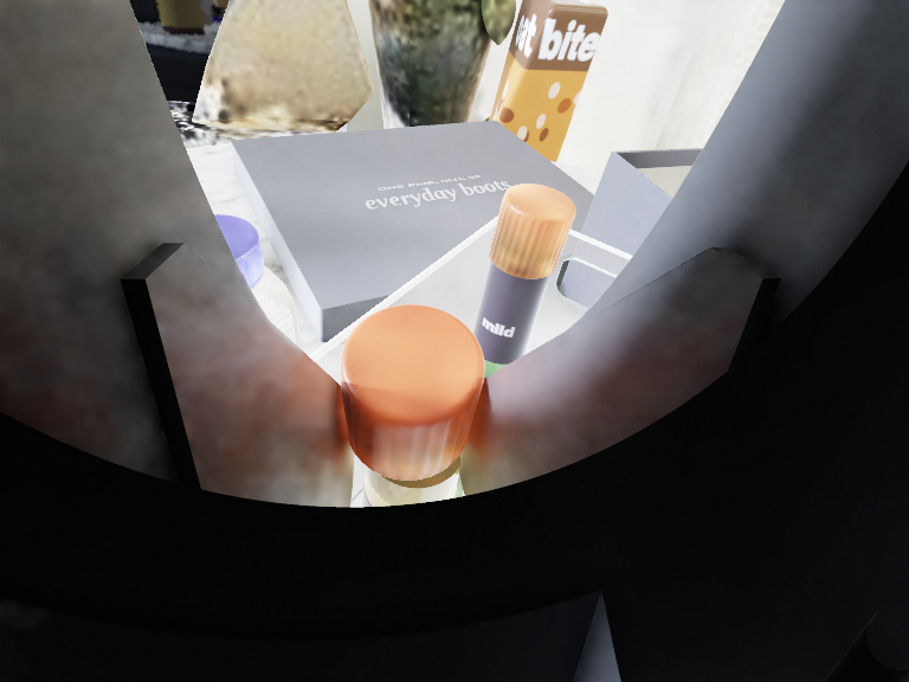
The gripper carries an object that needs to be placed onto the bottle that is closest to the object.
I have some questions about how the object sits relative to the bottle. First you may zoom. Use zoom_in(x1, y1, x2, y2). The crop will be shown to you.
zoom_in(260, 280, 520, 540)
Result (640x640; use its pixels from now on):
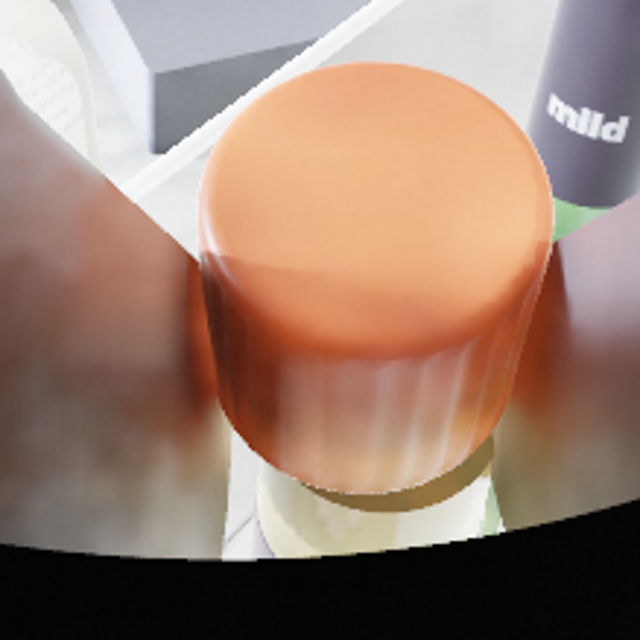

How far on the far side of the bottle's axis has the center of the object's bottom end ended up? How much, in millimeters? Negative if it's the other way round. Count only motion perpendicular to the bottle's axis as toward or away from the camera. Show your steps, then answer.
Leading end at [365, 349], bottle at [384, 405]
Gap along the axis ≈ 10.8 mm
Pushed straight on, it lands at [356, 428]
Its miss has a component of 26.1 px to the near side
Scale that way ≈ 9.9 px/mm
Offset = 26.1 / 9.9 = 2.6 mm
So: -2.6

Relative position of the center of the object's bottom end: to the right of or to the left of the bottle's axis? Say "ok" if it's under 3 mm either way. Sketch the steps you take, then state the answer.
Leading end at [365, 349], bottle at [384, 405]
Gap along the axis ≈ 10.8 mm
Pushed straight on, it lands at [356, 428]
Its miss has a component of 25.3 px left
Scale that way ≈ 11.89 px/mm
Offset = 25.3 / 11.89 = 2.1 mm
So: ok

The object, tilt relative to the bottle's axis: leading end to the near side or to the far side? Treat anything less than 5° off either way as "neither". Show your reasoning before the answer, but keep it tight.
If it were straight, the object would be seen about 38° from end-on
It's seen about 28° from end-on
Its top leans 38 - 28 = 10° to the near side, so its leading end points to the far side
So: far side
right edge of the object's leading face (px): [516, 366]
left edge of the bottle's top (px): [263, 391]
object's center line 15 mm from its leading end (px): [375, 246]
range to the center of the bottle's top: 11.2 cm
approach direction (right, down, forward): [-0.13, 0.72, 0.68]
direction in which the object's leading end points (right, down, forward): [-0.11, 0.59, 0.80]
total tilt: 10°
